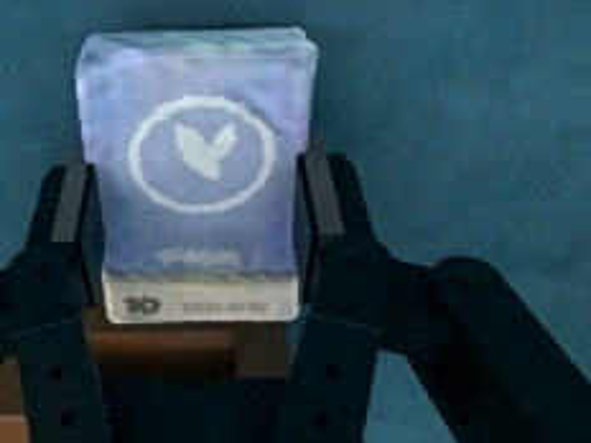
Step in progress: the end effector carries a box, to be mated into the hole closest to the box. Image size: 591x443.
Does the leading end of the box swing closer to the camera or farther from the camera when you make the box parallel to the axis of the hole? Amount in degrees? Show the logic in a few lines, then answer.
If it were straight, the box would be seen about 45° from end-on
It's seen about 53° from end-on
Its rear end leans 53 - 45 = 8° farther from the camera, so its leading end points closer to the camera
Answer: 8° farther
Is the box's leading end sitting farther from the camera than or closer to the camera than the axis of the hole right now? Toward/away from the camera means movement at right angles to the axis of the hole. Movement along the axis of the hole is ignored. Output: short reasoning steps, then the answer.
Leading end at [199, 302], hole at [146, 362]
Gap along the axis ≈ 29.1 mm
Pushed straight in, it lands at [203, 366]
Its miss has a component of 9.6 px closer to the camera
Scale that way ≈ 2.39 px/mm
Offset = 9.6 / 2.39 = 4.0 mm
Answer: closer
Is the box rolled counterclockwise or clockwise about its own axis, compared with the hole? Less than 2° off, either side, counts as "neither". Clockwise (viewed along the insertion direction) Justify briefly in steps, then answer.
Across its leading end, its midline runs from [109, 303] to [292, 301]
Matched to the hole, that would run from [109, 303] to [292, 301]
So it's rolled about 0°
Answer: neither
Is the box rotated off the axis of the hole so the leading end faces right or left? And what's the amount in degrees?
2° left
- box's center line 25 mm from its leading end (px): [197, 229]
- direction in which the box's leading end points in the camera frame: [0.07, 0.83, 0.55]
